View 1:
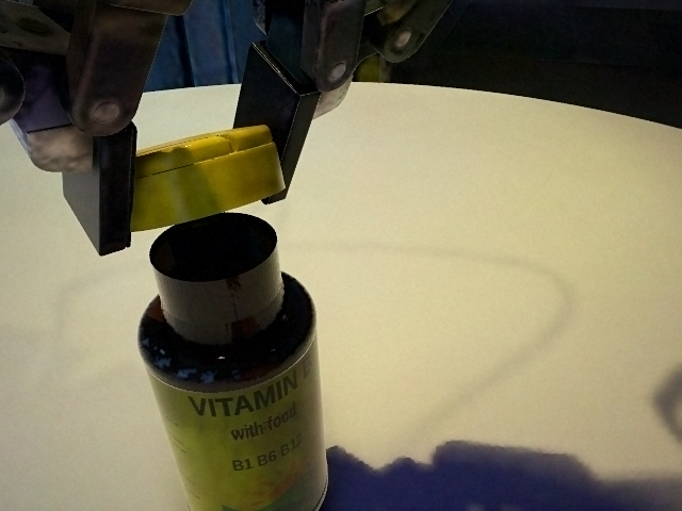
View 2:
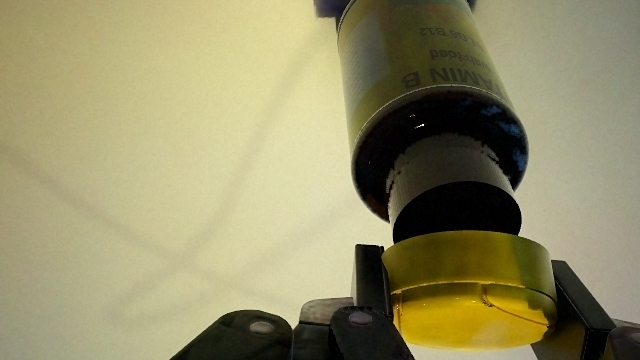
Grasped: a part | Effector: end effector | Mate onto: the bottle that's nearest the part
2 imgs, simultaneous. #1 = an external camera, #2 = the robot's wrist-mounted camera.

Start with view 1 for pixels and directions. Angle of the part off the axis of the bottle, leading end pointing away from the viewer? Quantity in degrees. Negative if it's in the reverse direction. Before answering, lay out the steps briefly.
If it were straight, the part would be seen about 62° from end-on
It's seen about 85° from end-on
Its tail end leans 85 - 62 = 23° away from the viewer, so its leading end points toward the viewer
Answer: -23

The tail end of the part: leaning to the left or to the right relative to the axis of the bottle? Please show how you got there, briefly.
Leading end at (207, 207)
10 mm back along its center line: (195, 167)
If it were straight, that would be at (200, 170)
The difference has a component of 4.7 px to the left
At about 4.29 px/mm, that's 4.7 / 4.29 = 1.1 mm
Its tail end leans asin(1.1 / 10) = 6° that way, so its leading end points to the right
Answer: Left
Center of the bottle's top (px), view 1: (214, 243)
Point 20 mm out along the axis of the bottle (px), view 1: (200, 173)
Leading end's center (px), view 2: (463, 261)
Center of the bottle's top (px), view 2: (456, 230)
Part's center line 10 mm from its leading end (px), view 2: (465, 302)
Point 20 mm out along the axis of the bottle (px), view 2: (473, 291)
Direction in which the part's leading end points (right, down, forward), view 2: [0.06, -0.89, 0.45]
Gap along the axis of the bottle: 10.5 mm
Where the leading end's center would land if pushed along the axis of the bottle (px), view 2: (455, 230)
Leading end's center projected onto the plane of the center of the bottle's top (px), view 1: (214, 243)

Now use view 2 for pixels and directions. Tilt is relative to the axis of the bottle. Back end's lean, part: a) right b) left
b

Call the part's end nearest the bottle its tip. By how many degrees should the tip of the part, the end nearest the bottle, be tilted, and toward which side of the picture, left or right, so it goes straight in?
12° to the left
